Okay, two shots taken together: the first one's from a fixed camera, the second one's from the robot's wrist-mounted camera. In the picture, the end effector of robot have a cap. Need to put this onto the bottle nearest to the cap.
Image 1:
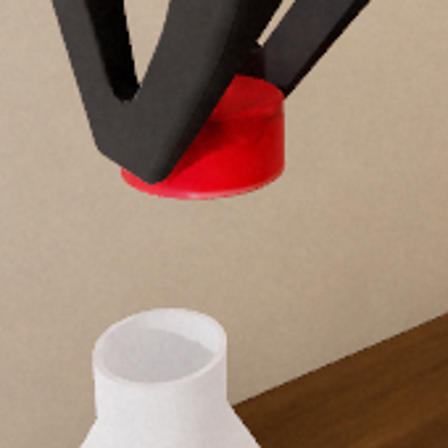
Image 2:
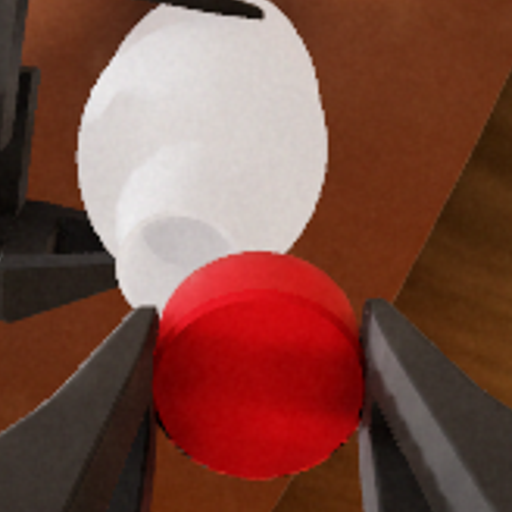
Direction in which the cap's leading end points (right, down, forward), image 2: [-0.01, -0.18, 0.98]
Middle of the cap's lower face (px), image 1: (204, 167)
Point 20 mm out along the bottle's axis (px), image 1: (157, 252)
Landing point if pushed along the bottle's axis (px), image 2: (254, 266)
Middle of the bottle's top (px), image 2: (179, 270)
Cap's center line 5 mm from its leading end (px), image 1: (204, 143)
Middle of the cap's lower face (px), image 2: (257, 344)
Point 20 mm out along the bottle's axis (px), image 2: (170, 316)
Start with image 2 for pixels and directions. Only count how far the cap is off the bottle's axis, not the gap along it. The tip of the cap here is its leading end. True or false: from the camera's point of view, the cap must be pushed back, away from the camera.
True
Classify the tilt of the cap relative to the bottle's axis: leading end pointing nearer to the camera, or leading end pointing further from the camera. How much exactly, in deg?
Further, 1°
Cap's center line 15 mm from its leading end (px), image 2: (259, 393)
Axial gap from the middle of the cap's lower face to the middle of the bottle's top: 31.7 mm
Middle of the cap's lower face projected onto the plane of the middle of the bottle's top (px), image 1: (206, 307)
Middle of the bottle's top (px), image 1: (161, 344)
